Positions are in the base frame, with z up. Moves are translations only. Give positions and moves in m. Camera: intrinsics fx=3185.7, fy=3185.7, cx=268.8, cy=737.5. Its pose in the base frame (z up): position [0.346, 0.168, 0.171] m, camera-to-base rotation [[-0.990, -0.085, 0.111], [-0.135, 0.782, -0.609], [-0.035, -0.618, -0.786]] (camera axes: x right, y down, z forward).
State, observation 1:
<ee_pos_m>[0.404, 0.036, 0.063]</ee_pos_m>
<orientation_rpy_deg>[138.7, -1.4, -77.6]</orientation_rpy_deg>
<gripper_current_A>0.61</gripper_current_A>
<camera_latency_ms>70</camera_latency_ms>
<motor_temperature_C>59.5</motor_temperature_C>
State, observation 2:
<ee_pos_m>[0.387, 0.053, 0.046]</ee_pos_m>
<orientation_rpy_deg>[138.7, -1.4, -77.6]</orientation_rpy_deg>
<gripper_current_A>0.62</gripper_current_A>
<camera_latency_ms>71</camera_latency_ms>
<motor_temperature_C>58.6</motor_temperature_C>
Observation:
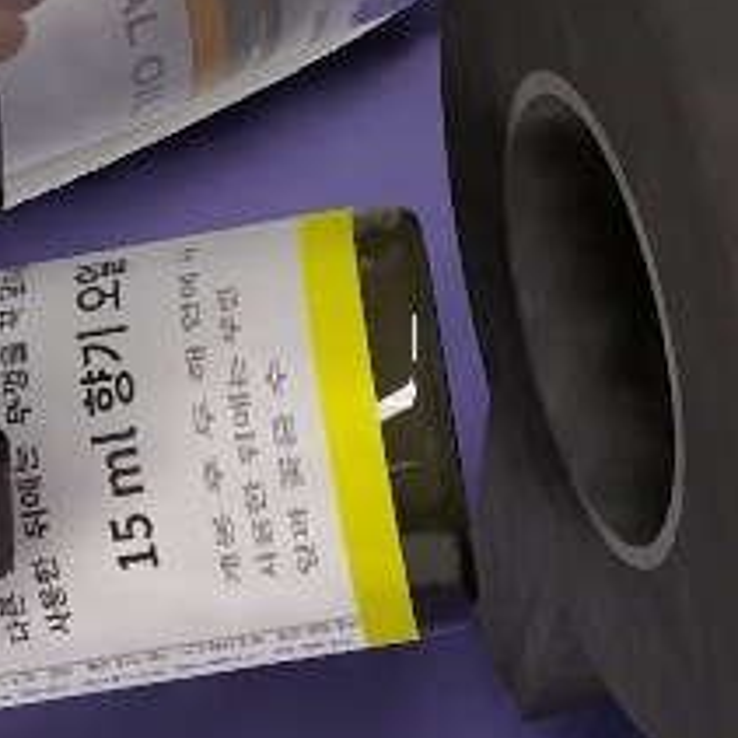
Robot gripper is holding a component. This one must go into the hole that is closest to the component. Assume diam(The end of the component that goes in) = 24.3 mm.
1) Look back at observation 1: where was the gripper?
[0.404, 0.036, 0.063]

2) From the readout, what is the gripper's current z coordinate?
0.046 m
